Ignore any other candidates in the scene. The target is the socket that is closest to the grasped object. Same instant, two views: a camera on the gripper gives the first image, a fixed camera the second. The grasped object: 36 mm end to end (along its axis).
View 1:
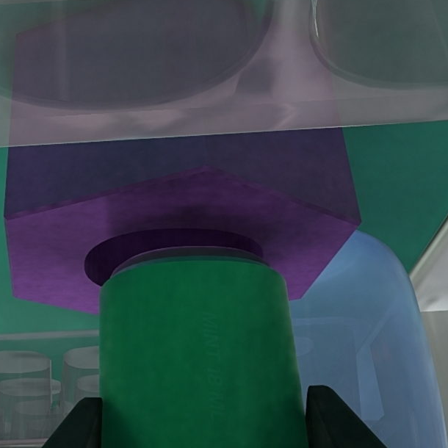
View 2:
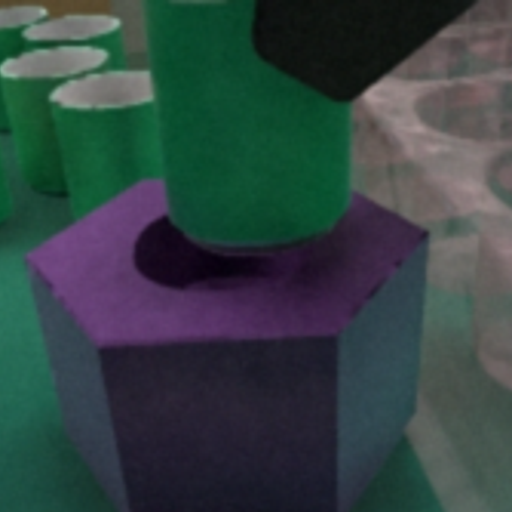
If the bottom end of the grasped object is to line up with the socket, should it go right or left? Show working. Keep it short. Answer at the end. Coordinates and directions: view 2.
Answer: Leading end at (259, 223), socket at (222, 242)
Gap along the axis ≈ 3.6 mm
Pushed straight in, it lands at (260, 244)
Its miss has a component of 37.9 px right
Scale that way ≈ 6.18 px/mm
Offset = 37.9 / 6.18 = 6.1 mm
=> Left
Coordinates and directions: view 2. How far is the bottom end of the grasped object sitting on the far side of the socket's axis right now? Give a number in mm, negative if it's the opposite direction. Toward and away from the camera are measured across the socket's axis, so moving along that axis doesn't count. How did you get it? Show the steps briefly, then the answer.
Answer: View 2: leading end at (259, 223), socket at (222, 242)
View 1: leading end at (189, 269), socket at (173, 264)
Let g be the gap along the axis, d the offset away from view 2's camera, and s the offset to the right in view 2
s ≈ 6.1 mm
In view 2 it looks 2.3 mm out along the axis: 0.9 g + 0.43 d - 0.01 s = 2.3
In view 1 it looks 2.7 mm across the axis (right is positive): -0.99 d + 0.12 s = 2.7
Solving: g = 3.6 mm, d = -2.0 mm
=> -2.0
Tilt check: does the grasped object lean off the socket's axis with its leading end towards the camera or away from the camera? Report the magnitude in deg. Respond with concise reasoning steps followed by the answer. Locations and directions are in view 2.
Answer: Leading end at (259, 223)
30 mm back along its center line: (247, 16)
If it were straight, that would be at (248, 16)
The difference has a component of 0.1 px towards the camera
At about 1.81 px/mm, that's 0.1 / 1.81 = 0.1 mm
Its rear end leans asin(0.1 / 30) = 0° that way
=> 0 deg
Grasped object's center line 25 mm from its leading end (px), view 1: (201, 424)
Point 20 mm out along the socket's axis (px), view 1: (180, 378)
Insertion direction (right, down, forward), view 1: [-0.04, -0.86, 0.52]
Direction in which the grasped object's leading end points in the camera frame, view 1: [-0.04, -0.86, 0.51]
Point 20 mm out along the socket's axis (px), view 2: (212, 117)
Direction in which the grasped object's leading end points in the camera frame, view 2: [0.09, 0.77, 0.63]
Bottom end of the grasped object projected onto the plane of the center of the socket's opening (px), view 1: (188, 250)
